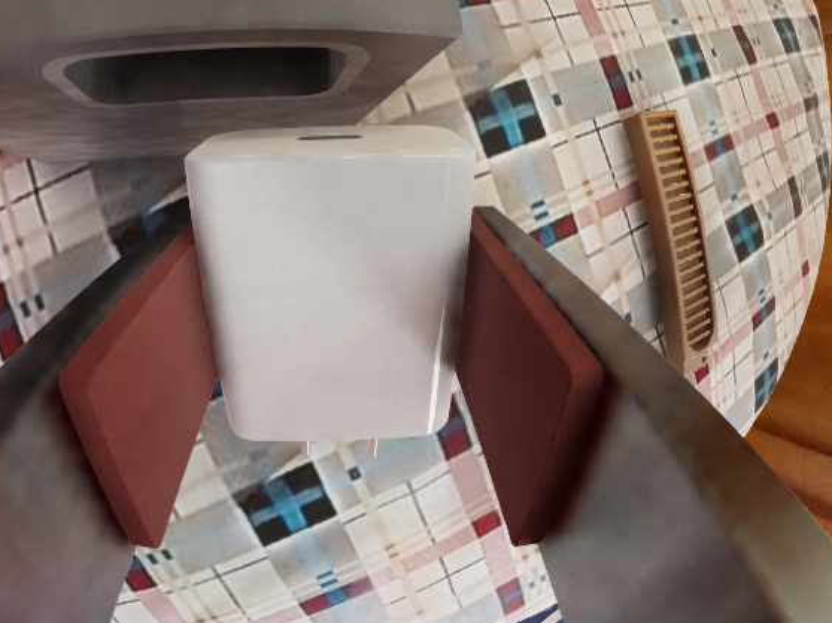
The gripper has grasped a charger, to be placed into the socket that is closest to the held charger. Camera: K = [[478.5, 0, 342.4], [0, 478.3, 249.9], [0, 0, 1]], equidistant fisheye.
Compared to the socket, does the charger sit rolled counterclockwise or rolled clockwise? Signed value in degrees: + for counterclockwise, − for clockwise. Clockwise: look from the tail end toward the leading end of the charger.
+11
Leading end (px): [329, 137]
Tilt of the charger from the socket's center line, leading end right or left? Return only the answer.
Left
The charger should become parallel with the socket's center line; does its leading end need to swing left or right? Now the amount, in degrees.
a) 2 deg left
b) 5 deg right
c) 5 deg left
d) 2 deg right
d
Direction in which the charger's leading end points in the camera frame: [-0.02, -0.91, -0.40]
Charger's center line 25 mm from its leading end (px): [334, 297]
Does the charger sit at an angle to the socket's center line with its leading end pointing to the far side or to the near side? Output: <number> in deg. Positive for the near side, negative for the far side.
+21
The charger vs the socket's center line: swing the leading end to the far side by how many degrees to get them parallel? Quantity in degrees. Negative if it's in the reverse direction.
+21
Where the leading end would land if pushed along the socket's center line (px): [326, 68]
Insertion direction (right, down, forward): [-0.05, -1.00, -0.06]
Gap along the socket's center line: 10.0 mm
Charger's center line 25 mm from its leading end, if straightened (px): [338, 318]
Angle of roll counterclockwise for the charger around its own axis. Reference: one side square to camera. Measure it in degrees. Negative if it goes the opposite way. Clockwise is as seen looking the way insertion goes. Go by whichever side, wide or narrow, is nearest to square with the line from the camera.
0
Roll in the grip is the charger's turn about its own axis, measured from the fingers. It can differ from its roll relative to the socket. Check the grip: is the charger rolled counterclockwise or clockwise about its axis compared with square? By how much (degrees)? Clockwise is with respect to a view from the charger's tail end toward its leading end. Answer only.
1 deg clockwise
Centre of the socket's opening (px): [206, 77]
